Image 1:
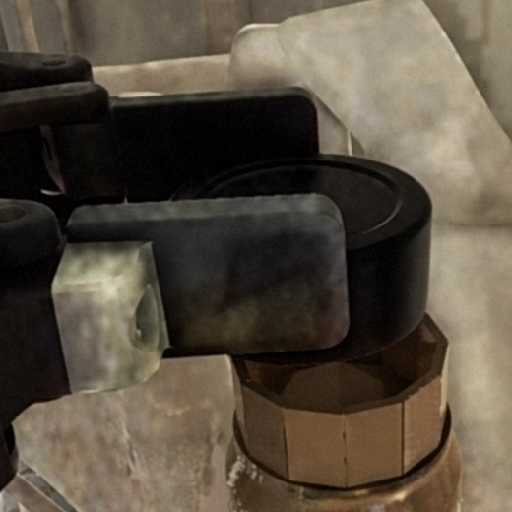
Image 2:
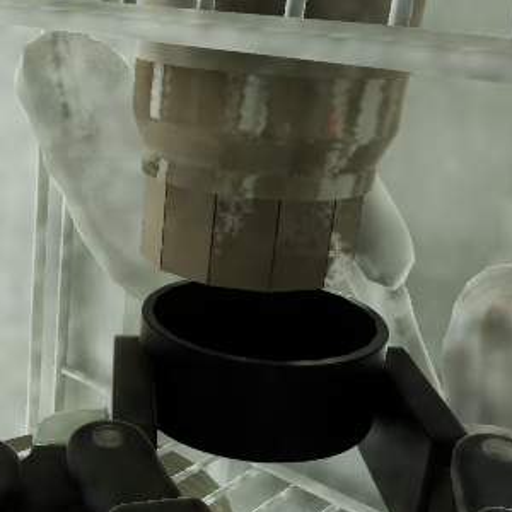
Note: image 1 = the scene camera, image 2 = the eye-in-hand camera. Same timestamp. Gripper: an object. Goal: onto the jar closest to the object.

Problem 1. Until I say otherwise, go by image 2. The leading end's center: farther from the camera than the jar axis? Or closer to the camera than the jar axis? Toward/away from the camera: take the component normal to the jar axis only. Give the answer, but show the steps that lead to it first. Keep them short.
Image 2: leading end at (262, 314), jar at (245, 257)
Image 1: leading end at (301, 295), jar at (338, 345)
Let g be the gap along the axis, d the offset away from image 2's camera, and s the offset to the right in image 2
s ≈ 4.4 mm
In image 2 it looks 10.0 mm out along the axis: 0.96 g - 0.29 d = 10.0
In image 1 it looks -6.3 mm across the axis (right is positive): 0.96 d - 0.27 s = -6.3
Solving: g = 8.8 mm, d = -5.3 mm
So: Closer
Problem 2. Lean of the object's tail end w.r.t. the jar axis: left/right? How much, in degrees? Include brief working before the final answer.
Leading end at (262, 314)
10 mm back along its center line: (257, 363)
If it were straight, that would be at (256, 363)
The difference has a component of 1.1 px right
At about 5.41 px/mm, that's 1.1 / 5.41 = 0.2 mm
Its tail end leans asin(0.2 / 10) = 1° that way, so its leading end points left
So: 1° right
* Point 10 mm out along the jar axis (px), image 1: (337, 297)
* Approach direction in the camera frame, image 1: [0.04, 0.84, 0.54]
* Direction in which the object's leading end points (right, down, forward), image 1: [0.03, 0.86, 0.52]
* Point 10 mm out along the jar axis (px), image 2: (239, 307)
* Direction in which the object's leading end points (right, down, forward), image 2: [0.03, -0.93, -0.36]
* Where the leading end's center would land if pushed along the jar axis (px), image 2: (268, 268)
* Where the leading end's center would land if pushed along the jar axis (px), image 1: (304, 337)
